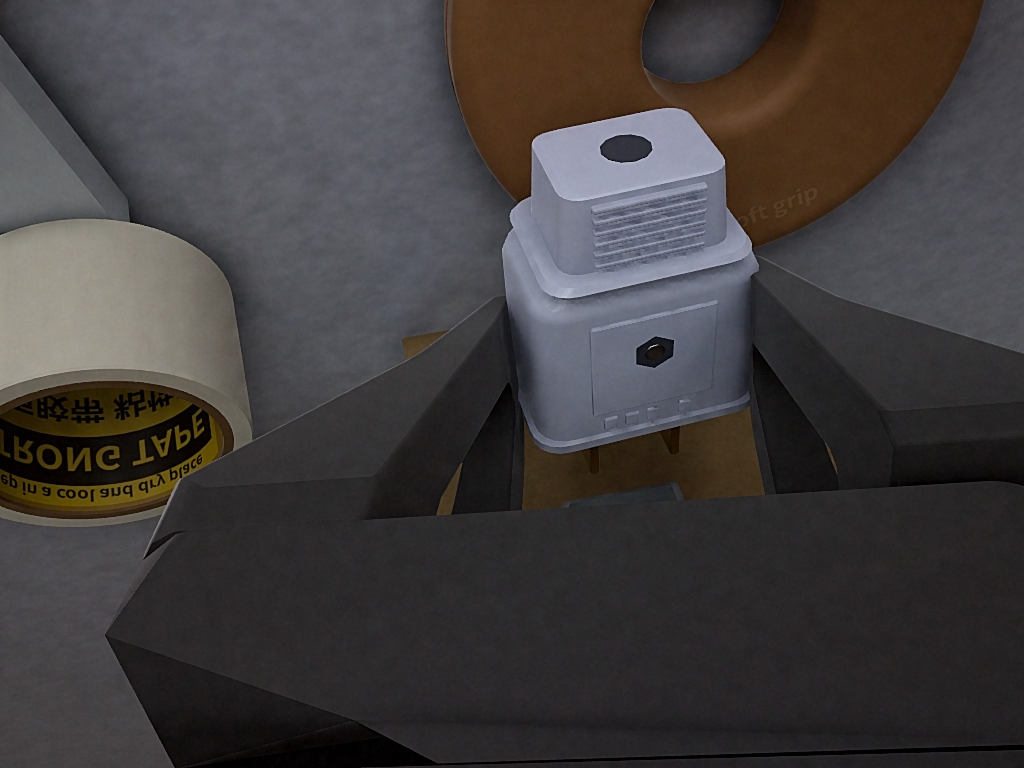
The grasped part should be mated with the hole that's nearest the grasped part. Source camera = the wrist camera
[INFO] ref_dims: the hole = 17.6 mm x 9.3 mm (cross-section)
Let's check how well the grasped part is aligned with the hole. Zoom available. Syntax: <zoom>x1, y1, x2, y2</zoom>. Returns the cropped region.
<zoom>310, 110, 830, 630</zoom>
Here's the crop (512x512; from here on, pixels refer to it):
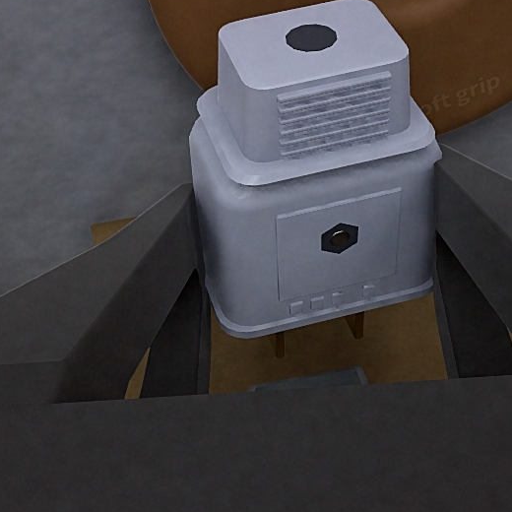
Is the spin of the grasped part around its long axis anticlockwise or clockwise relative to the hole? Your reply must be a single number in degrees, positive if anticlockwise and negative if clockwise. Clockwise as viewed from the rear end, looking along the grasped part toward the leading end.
+4
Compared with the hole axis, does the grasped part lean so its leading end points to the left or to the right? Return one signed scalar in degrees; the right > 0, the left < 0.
+1
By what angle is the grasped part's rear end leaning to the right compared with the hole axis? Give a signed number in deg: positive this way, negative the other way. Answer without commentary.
-1
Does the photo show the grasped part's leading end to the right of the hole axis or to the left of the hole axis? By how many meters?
right, 0.0002 m
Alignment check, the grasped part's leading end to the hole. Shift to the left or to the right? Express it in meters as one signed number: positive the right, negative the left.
-0.0002
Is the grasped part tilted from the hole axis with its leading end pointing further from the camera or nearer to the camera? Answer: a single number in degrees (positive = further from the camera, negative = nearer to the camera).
+1
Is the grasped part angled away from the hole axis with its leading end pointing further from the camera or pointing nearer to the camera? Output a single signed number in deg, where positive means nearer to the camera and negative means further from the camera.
-1
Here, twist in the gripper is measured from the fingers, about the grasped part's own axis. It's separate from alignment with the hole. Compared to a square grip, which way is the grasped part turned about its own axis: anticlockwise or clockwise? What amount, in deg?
anticlockwise, 16°
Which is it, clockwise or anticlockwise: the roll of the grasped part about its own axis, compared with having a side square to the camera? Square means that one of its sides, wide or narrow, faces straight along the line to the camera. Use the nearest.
anticlockwise
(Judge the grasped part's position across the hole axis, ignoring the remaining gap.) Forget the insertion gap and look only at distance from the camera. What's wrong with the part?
Too far from the camera.
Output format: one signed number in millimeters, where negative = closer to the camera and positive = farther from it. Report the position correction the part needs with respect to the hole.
-3.2
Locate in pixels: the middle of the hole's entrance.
[312, 398]
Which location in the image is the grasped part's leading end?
[314, 335]
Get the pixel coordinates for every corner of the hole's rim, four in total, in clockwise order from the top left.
[254, 387], [355, 368], [372, 409], [267, 430]
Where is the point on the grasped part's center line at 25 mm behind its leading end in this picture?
[313, 217]
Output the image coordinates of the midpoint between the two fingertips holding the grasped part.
[311, 200]
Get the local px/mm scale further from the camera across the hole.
4.6
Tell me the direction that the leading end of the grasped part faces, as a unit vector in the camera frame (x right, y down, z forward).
[0.08, 0.72, 0.68]
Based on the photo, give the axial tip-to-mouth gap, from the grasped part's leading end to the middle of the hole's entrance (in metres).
0.0116 m
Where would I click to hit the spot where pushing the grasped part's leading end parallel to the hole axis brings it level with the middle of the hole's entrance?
[314, 384]
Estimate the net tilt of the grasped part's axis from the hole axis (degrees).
2°
